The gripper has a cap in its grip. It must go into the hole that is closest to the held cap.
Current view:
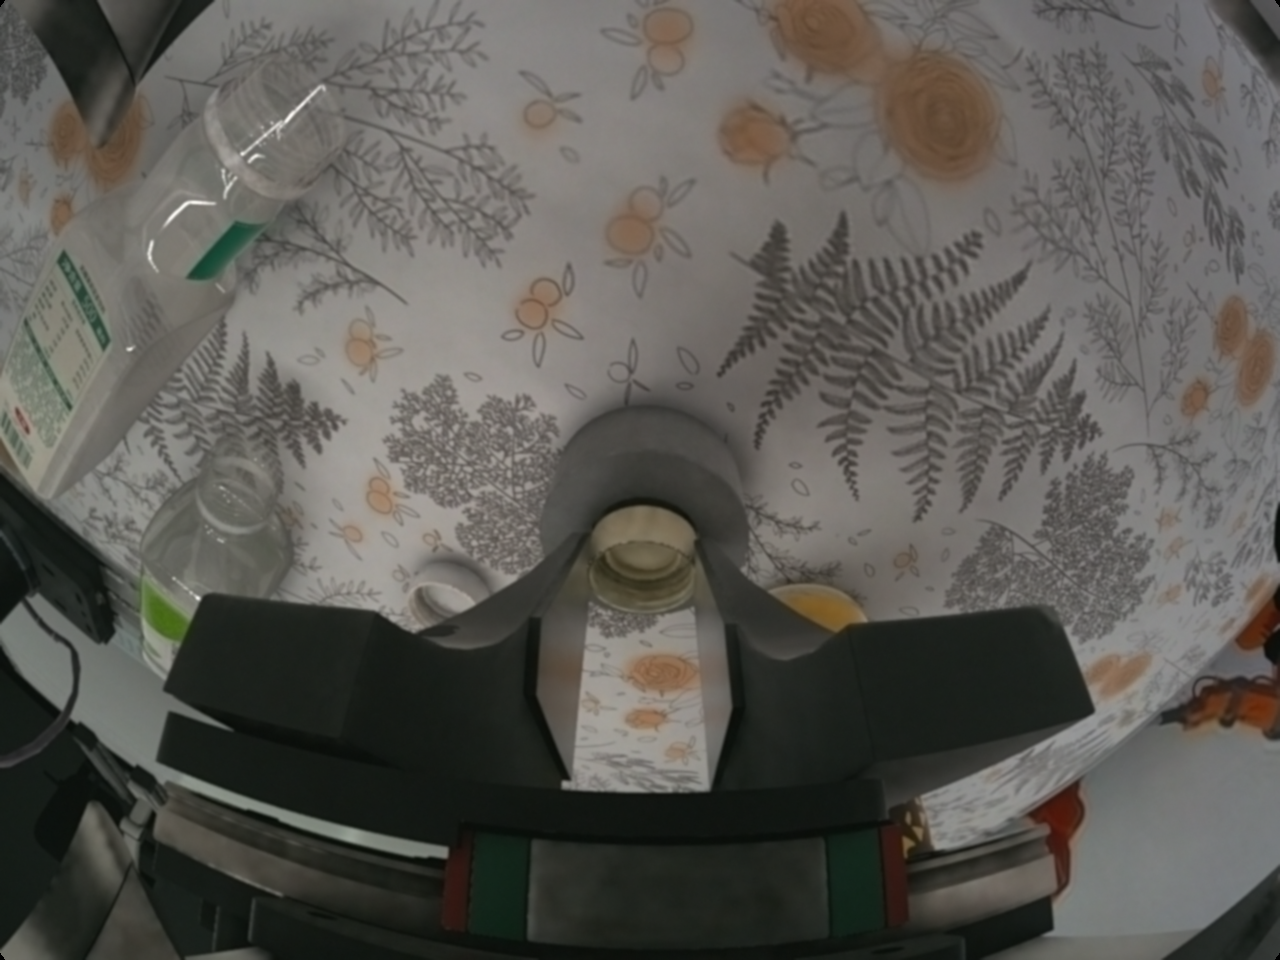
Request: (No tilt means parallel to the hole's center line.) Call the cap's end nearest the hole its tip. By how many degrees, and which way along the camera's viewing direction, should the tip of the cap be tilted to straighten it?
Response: 8° away from the camera

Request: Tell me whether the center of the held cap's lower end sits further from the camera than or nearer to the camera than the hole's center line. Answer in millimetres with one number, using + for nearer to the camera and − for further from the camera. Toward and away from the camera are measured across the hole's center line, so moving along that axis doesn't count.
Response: 3.0
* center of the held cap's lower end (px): (644, 544)
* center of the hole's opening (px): (643, 543)
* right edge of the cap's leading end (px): (696, 546)
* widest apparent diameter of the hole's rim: 111 px
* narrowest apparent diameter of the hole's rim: 86 px
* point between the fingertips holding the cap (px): (642, 530)
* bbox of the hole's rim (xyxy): [588, 497, 699, 583]
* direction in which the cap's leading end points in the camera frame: [0.03, -0.64, 0.76]
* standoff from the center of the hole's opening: 4.2 mm
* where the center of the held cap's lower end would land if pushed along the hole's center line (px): (644, 535)
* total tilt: 8°
